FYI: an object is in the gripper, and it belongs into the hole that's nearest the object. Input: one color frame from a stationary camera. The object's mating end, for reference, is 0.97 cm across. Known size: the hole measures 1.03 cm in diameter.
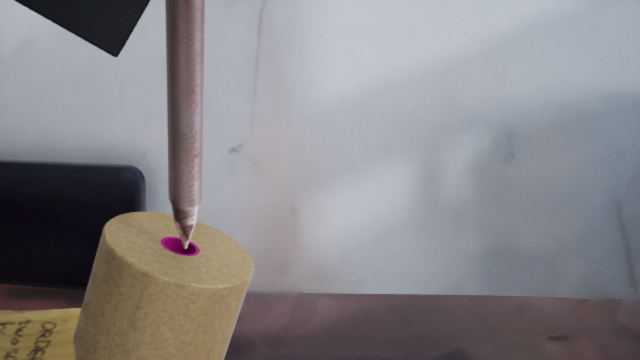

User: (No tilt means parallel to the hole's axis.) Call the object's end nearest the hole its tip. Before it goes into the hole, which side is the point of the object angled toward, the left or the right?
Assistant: It's angled toward the right.
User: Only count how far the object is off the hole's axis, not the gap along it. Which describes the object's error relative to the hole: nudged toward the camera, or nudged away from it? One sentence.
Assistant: It's nudged toward the camera.
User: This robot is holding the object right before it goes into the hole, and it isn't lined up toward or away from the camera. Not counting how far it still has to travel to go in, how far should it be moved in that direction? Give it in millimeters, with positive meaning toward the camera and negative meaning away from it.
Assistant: -7.8 mm
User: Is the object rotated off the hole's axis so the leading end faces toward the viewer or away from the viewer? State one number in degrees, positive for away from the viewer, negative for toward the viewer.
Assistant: 21
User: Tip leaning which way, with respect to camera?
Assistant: Away from the camera.
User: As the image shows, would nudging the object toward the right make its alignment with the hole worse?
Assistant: Yes
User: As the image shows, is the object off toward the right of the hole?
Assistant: Yes
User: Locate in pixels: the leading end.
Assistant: (185, 247)
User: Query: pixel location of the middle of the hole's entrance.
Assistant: (180, 246)
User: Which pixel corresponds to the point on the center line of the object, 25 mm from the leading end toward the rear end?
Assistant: (185, 186)
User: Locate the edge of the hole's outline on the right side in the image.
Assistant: (196, 250)
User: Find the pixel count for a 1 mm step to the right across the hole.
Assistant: 3.2
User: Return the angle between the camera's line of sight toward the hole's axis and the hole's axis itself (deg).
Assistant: 66
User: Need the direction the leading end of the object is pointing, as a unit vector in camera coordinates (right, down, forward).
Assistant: [-0.10, 0.77, 0.64]
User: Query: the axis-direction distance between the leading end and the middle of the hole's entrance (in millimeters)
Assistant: 3.4
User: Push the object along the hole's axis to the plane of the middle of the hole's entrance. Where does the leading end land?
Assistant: (182, 257)
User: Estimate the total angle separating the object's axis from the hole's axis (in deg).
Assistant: 24
